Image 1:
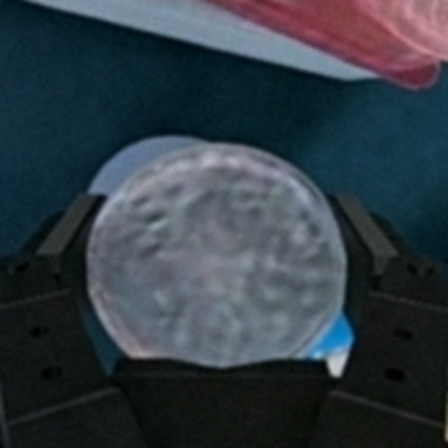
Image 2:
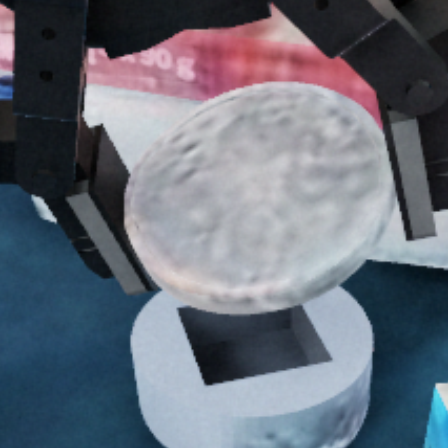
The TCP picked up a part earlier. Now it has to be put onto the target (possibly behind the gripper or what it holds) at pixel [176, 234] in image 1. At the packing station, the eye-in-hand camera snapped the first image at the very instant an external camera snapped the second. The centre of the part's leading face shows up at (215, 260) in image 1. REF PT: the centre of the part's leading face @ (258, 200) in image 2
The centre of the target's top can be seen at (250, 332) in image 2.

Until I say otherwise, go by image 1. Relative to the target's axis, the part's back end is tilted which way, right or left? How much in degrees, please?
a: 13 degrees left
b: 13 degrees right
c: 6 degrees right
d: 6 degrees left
a
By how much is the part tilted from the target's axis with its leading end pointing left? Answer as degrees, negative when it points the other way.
-13
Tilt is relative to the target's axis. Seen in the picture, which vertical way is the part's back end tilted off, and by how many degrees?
Down, 20°
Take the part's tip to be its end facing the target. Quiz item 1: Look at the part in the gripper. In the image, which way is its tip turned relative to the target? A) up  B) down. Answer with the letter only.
A
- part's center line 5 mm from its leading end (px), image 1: (215, 273)
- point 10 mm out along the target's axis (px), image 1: (182, 240)
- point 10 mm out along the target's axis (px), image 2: (249, 299)
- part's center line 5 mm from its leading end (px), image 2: (253, 187)
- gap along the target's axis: 37 mm
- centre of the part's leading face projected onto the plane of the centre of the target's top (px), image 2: (261, 330)
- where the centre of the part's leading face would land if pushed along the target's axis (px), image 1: (185, 231)
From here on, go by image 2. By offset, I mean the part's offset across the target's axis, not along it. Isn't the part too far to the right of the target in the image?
Yes
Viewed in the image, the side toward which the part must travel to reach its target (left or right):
Left
